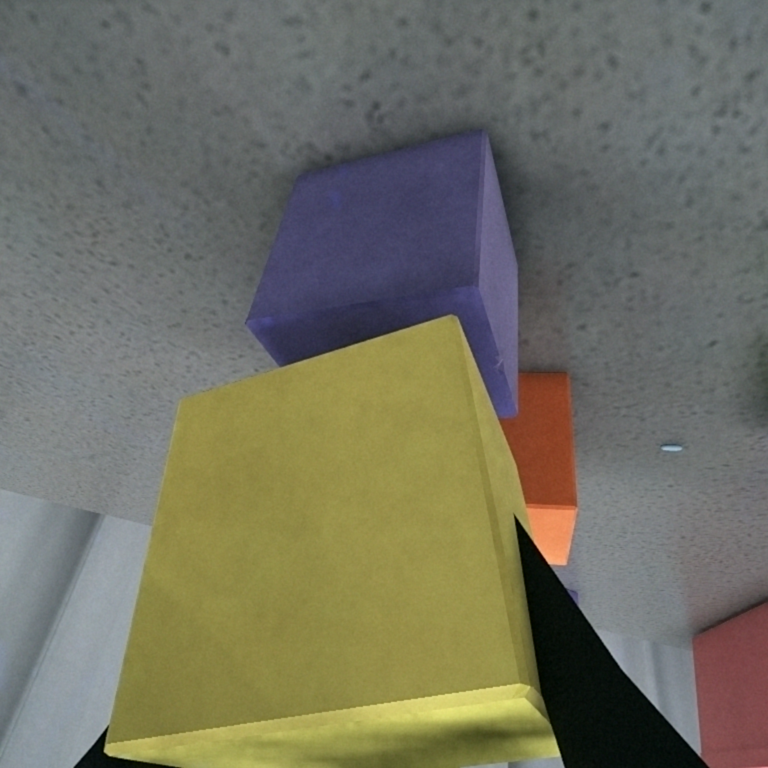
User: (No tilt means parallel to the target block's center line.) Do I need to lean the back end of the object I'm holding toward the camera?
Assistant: No.
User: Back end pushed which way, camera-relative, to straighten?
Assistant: Away from the camera.
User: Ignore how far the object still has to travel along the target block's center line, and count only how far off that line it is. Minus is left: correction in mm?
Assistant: 3.3 mm
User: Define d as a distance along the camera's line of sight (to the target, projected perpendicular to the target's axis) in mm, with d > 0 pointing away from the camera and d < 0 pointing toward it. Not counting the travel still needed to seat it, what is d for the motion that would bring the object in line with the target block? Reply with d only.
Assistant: 5.3
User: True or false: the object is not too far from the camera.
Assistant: True
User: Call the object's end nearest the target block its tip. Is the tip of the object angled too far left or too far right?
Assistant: Too far left
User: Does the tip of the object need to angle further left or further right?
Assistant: Further right
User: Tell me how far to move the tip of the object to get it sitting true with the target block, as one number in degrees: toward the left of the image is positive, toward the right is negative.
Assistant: -10°
